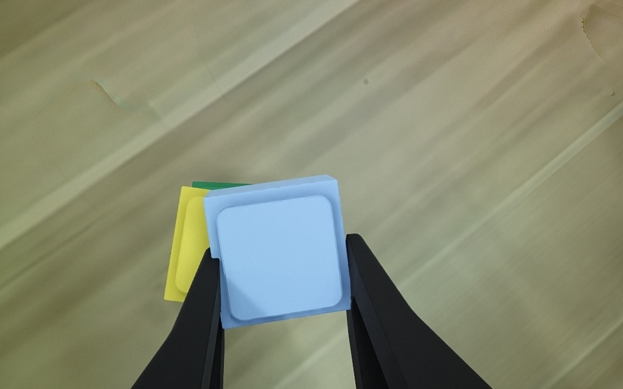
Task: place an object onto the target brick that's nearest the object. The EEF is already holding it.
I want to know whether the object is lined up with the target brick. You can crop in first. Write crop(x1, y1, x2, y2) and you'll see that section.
crop(110, 59, 440, 389)
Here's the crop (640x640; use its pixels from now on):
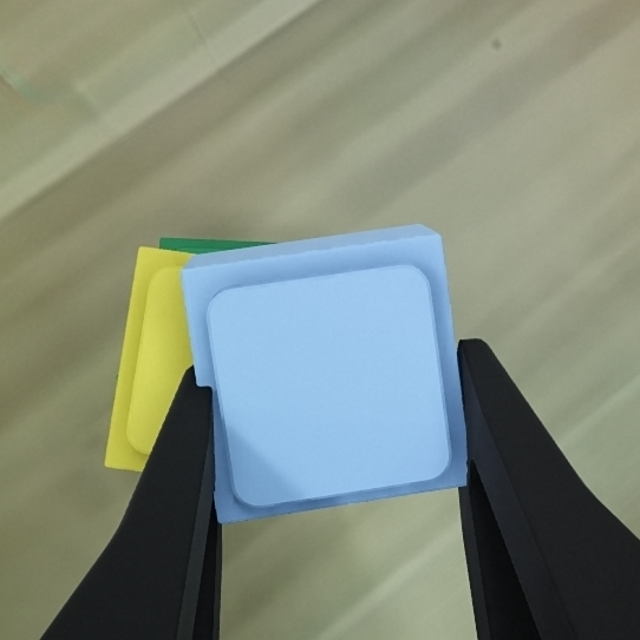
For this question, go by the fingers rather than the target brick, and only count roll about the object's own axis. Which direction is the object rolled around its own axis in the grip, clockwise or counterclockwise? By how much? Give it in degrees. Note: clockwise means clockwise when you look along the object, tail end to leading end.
6 degrees counterclockwise
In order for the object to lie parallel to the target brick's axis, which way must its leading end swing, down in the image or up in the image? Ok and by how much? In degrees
13 degrees down
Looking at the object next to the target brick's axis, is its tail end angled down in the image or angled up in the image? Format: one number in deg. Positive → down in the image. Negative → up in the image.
13
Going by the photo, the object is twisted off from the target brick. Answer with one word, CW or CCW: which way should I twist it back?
CW
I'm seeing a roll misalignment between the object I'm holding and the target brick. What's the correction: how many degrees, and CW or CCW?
16° CW
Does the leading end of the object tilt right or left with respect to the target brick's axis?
right
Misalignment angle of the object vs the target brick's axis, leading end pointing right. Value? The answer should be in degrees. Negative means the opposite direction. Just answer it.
2
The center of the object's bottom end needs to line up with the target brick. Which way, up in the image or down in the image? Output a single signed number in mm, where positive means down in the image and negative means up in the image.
1.9
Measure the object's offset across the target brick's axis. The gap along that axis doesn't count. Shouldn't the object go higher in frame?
No
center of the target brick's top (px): x=233, y=368
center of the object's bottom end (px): x=323, y=353
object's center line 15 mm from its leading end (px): x=328, y=373
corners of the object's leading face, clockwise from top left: x=190, y=255, x=422, y=222, x=451, y=447, x=224, y=482
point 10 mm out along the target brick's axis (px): x=234, y=365
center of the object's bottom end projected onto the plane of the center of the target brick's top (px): x=319, y=355
